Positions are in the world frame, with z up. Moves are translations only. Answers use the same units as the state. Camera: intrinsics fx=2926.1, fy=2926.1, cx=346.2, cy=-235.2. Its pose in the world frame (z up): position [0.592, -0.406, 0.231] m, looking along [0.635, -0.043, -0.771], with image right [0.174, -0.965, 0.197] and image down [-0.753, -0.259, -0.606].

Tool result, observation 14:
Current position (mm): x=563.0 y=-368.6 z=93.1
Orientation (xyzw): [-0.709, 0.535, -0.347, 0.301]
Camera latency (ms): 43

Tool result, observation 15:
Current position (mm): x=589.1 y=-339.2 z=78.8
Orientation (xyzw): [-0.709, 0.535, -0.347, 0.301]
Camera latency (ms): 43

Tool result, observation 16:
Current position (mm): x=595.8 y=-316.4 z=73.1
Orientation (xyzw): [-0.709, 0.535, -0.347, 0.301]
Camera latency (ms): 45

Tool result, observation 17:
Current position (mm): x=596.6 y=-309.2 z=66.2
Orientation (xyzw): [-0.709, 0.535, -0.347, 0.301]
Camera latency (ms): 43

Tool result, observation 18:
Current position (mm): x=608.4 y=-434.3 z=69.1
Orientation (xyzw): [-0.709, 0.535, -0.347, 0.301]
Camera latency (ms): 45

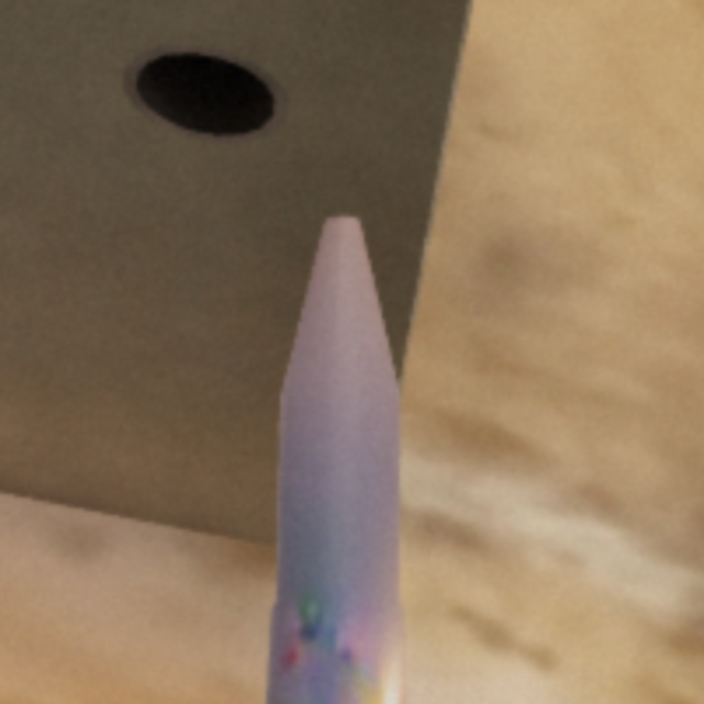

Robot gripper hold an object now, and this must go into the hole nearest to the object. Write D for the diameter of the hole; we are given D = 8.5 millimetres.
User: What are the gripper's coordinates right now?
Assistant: x=608.4 y=-434.3 z=69.1

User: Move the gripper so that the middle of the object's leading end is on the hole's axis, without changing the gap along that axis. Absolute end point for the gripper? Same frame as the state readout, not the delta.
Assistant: x=608.4 y=-425.1 z=64.8

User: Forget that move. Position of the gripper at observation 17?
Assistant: x=596.6 y=-309.2 z=66.2

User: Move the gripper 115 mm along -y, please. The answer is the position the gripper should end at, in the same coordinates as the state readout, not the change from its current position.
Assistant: x=608.4 y=-549.3 z=69.1
